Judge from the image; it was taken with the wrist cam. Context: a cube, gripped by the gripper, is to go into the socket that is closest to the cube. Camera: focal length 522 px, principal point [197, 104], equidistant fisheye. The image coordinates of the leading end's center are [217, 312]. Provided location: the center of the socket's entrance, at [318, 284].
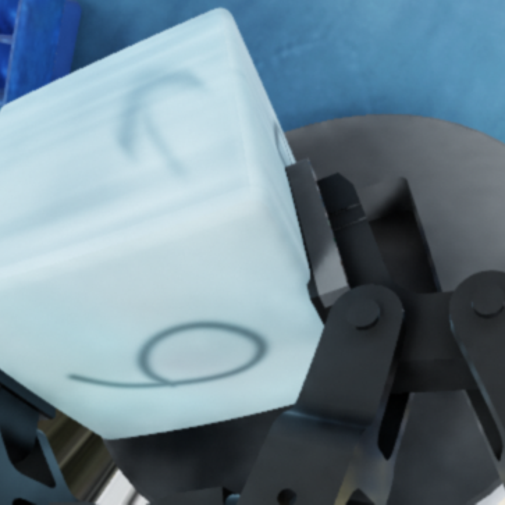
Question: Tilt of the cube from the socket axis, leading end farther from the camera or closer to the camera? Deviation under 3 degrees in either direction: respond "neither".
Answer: neither
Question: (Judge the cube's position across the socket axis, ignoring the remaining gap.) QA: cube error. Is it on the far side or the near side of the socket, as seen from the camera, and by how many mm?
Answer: Near side, 1.8 mm
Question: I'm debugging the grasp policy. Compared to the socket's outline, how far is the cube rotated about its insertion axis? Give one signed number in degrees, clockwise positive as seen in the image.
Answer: -7°
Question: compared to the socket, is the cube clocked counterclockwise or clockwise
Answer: counterclockwise
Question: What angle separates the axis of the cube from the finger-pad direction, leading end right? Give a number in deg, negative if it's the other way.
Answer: -1
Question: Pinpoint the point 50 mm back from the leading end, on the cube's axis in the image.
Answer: [135, 198]
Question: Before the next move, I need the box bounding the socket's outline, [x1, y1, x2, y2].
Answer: [204, 175, 460, 408]
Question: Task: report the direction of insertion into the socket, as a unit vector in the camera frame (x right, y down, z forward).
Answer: [0.40, 0.77, 0.49]
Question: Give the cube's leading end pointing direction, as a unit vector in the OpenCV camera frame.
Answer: [0.40, 0.77, 0.50]
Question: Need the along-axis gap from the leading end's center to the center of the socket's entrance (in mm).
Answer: 15.8 mm
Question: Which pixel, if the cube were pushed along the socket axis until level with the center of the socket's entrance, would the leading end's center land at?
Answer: [236, 337]
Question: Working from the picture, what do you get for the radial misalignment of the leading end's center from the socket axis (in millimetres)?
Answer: 30.4 mm
